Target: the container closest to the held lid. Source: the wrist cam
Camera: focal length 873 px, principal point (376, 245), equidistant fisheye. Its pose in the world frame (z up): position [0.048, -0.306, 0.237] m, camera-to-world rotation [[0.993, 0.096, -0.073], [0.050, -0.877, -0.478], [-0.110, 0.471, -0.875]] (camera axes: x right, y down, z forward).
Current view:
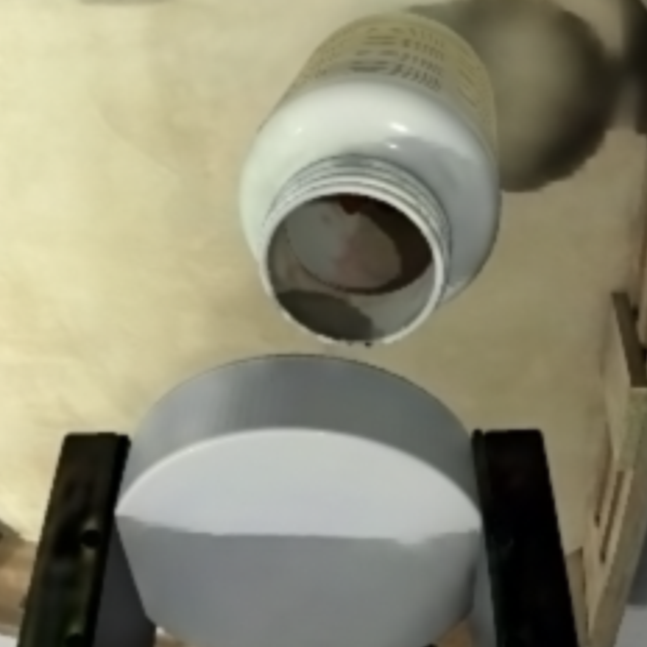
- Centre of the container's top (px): (349, 270)
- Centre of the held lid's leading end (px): (303, 495)
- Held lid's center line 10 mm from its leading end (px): (300, 564)
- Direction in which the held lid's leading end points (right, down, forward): [-0.03, -0.49, 0.87]
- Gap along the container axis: 70 mm
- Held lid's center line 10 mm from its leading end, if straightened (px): (286, 562)
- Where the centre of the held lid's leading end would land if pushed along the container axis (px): (374, 215)
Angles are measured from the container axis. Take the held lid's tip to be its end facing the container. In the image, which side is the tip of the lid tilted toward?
Left
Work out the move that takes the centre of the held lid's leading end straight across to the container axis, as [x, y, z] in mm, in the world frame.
[-4.1, -11.7, 0.0]
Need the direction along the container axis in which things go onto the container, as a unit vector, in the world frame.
[0.00, 0.00, -1.00]
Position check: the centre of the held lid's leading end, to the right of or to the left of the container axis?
Right
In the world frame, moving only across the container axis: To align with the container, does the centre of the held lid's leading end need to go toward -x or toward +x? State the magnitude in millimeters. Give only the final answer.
-x, 4 mm
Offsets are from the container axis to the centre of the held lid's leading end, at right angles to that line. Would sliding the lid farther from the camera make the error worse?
No
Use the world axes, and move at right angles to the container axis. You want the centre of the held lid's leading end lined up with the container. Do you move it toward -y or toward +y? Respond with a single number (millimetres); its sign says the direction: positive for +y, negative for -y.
-12
